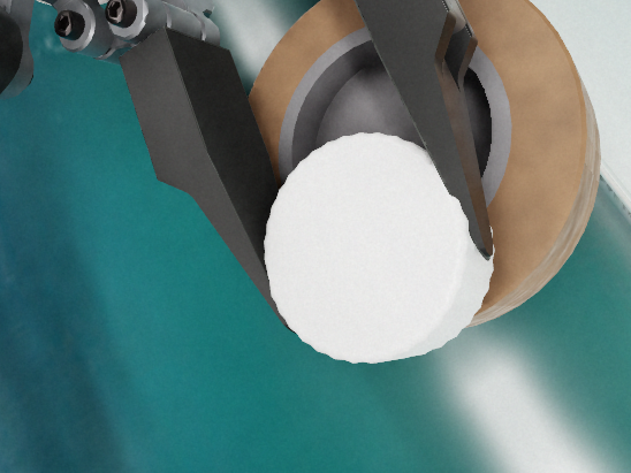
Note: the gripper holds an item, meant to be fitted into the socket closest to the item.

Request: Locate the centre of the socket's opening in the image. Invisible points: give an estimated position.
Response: [383, 137]
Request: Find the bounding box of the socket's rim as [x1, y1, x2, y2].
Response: [291, 34, 491, 247]
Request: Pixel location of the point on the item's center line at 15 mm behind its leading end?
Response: [354, 241]
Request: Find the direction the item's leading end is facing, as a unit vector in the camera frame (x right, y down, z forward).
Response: [0.49, 0.23, 0.84]
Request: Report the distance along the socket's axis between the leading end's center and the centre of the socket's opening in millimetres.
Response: 2.4 mm
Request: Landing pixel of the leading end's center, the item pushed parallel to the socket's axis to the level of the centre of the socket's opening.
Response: [398, 250]
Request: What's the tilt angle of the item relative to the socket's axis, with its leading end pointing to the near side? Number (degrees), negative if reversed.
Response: 0.3
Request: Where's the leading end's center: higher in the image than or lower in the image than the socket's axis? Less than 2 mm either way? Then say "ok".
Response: Lower
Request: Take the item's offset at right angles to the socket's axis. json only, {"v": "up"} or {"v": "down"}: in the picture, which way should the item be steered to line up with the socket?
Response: {"v": "up"}
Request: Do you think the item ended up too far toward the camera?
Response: Yes
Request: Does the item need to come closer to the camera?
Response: No.
